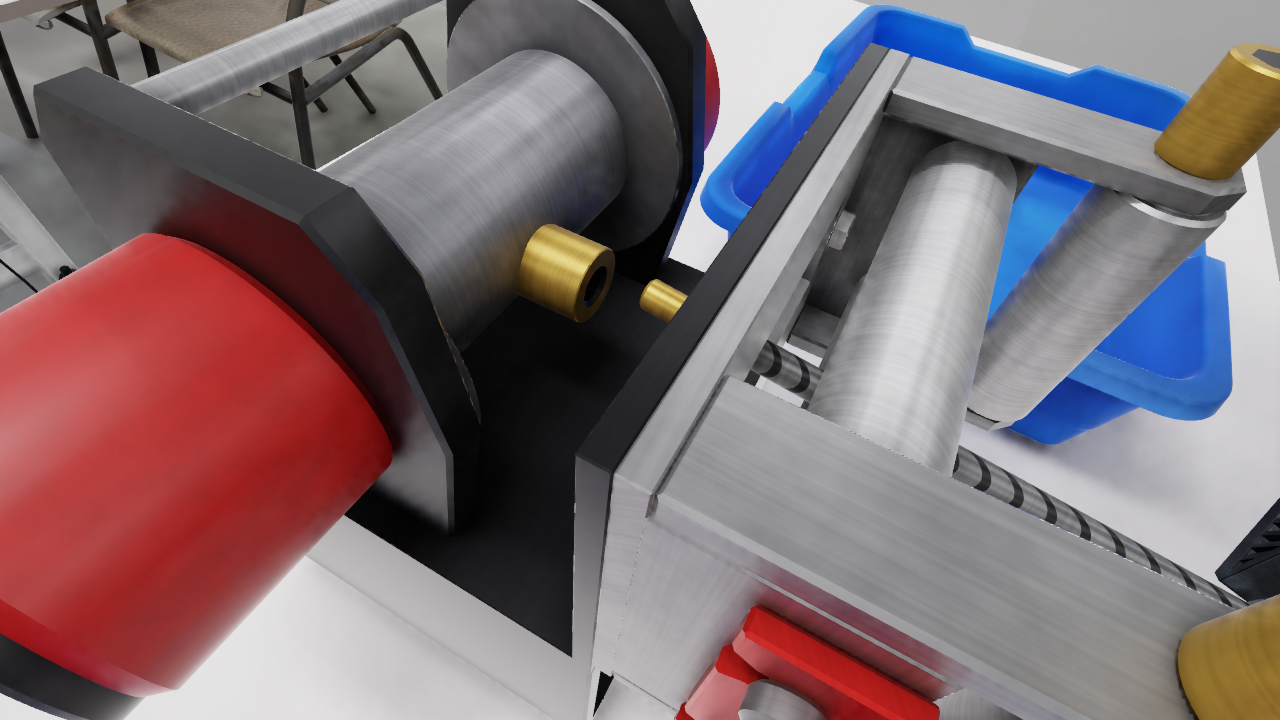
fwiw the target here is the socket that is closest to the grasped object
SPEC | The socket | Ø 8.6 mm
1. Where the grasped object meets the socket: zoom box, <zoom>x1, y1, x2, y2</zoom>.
<zoom>560, 200, 690, 330</zoom>
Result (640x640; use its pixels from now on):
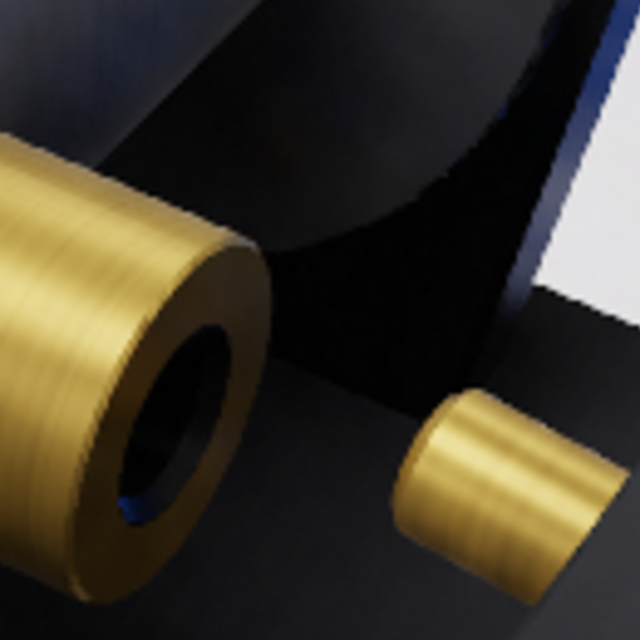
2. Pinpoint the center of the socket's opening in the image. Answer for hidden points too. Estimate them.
(175, 424)
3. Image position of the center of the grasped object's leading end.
(425, 454)
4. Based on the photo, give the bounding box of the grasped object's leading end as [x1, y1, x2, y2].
[382, 381, 468, 525]
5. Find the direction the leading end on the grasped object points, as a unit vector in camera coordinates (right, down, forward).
[-0.85, -0.49, 0.20]
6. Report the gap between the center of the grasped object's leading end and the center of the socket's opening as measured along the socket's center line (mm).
13
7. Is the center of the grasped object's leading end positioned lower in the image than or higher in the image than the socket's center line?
higher
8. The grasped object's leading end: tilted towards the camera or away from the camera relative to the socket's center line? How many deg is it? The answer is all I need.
2° towards
